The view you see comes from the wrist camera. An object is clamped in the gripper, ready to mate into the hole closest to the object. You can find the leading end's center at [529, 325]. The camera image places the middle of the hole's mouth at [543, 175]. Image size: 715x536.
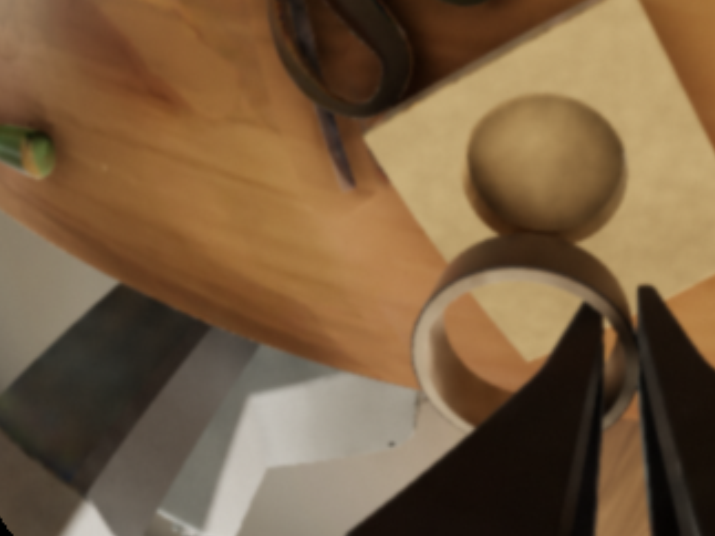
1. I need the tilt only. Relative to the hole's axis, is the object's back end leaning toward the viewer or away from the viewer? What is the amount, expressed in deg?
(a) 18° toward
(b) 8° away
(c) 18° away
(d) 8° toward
d
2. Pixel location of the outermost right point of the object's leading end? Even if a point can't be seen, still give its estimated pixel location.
[630, 332]
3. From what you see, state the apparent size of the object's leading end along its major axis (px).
201 px
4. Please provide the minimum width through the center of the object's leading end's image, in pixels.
169 px
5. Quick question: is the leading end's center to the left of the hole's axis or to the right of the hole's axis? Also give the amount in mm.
left, 0.8 mm
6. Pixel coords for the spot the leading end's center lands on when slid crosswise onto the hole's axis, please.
[538, 245]
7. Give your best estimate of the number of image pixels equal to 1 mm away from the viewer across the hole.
3.4
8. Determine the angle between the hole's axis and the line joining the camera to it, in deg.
22°
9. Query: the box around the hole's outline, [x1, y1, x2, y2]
[461, 93, 627, 248]
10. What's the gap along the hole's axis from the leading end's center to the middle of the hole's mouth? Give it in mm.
38.0 mm
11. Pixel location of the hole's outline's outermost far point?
[538, 248]
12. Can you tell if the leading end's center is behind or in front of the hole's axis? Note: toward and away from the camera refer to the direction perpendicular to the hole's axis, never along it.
behind
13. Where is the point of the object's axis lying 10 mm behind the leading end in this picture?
[527, 348]
